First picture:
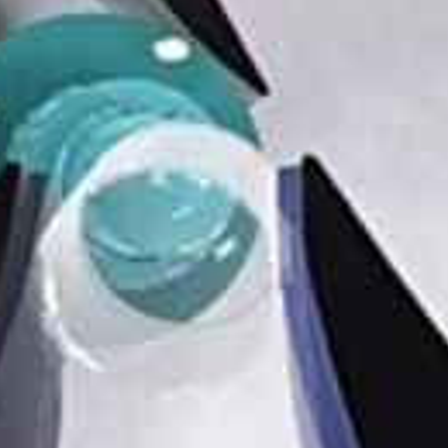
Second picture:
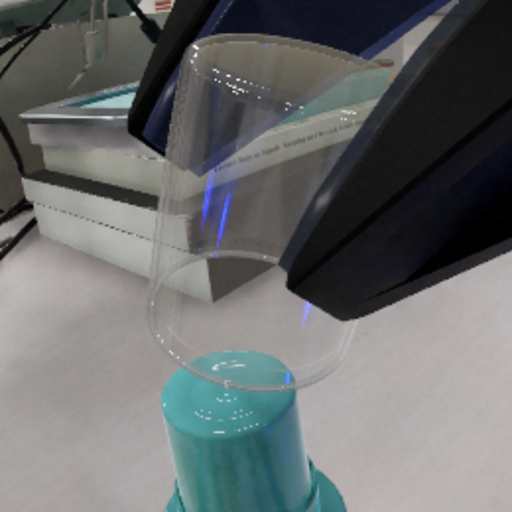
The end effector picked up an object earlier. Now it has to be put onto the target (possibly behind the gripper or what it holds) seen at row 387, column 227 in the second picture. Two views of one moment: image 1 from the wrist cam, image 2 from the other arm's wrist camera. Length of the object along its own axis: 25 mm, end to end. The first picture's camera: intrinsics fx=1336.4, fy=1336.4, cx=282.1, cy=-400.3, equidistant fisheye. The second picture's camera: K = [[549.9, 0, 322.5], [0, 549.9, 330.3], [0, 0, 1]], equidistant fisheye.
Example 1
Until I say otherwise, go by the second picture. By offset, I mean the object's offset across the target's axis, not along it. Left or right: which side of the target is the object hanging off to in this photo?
right
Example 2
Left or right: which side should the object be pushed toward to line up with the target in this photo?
left
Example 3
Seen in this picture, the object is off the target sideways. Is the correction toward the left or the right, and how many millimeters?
Toward the left, 3.3 mm
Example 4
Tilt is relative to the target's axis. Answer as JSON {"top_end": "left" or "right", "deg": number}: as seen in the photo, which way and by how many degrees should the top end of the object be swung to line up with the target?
{"top_end": "left", "deg": 14}
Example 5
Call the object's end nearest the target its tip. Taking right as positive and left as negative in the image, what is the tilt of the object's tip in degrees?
-14°
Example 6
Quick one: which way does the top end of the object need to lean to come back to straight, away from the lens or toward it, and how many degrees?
Away from the lens, 11°
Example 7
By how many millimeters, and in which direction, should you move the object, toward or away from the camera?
1.6 mm toward the camera
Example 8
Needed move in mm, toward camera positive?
1.6 mm
